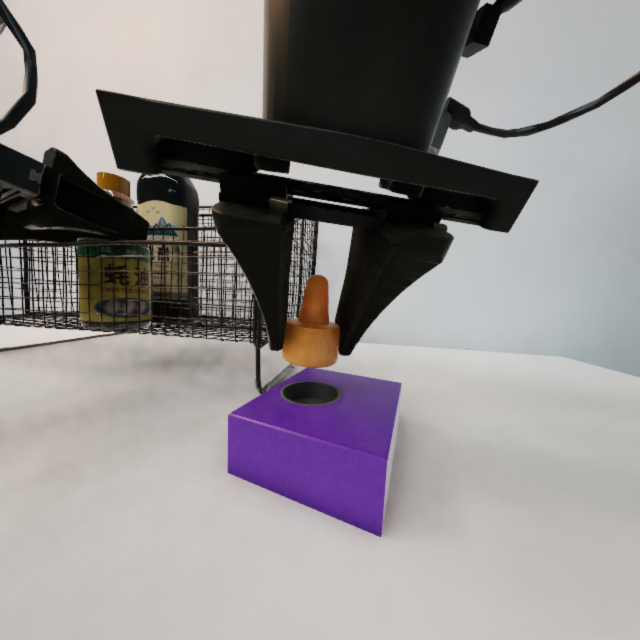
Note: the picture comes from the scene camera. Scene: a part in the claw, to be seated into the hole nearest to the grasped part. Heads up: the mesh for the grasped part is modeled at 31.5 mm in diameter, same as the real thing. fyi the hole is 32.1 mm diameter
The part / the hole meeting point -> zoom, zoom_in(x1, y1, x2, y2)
zoom_in(200, 220, 400, 420)
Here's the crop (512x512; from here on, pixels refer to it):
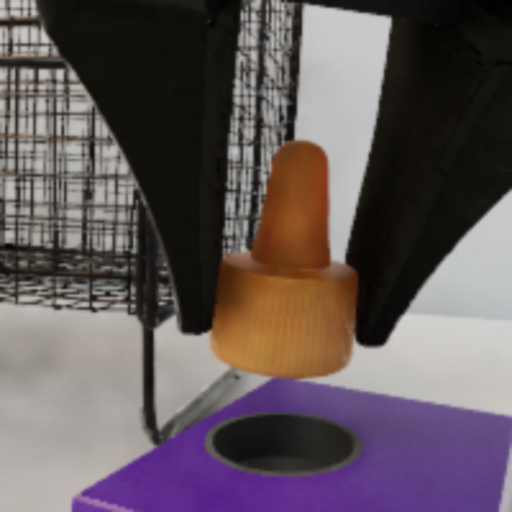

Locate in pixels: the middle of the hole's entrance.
(283, 440)

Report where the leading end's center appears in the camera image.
(280, 351)

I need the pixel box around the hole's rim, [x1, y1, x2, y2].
[212, 414, 354, 472]

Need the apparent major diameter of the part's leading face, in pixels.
143 px

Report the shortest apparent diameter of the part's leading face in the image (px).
49 px

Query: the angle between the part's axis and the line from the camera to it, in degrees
70.5°

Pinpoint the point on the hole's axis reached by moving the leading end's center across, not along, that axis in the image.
(287, 349)

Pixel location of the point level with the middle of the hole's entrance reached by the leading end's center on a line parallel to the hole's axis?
(276, 442)

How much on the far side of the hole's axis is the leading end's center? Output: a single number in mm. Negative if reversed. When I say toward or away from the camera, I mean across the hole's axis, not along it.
-1.7

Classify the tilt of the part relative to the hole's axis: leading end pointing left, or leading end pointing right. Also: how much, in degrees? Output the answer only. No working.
left, 3.5°

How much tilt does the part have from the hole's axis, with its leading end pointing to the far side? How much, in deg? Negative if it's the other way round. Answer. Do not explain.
4.9

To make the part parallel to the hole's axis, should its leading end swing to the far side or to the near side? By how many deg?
near side, 4.9°
